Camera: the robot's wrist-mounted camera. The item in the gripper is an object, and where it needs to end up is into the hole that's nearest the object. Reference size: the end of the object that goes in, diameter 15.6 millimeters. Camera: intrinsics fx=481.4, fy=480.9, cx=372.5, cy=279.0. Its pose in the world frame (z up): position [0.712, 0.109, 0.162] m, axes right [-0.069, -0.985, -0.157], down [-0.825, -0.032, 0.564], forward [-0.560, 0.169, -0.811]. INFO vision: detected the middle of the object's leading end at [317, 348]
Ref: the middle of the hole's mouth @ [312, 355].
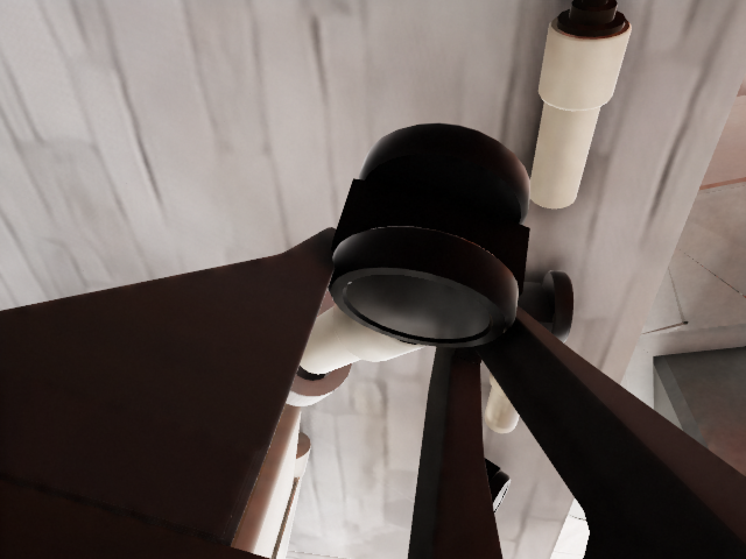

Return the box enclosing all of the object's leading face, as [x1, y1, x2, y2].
[292, 323, 340, 374]

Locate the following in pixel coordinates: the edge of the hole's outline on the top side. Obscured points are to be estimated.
[314, 330]

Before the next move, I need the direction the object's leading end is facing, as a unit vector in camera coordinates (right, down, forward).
[-0.45, 0.30, 0.84]

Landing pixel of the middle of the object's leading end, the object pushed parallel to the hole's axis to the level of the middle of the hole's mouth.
[311, 355]

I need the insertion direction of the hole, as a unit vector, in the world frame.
[-0.76, 0.39, -0.51]

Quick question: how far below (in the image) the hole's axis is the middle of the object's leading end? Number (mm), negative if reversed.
0.1

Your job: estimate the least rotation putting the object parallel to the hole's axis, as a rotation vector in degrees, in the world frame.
[-7, -1, 10]

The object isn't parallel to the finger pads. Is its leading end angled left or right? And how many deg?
10 degrees left

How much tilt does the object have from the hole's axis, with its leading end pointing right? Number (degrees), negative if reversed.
-12
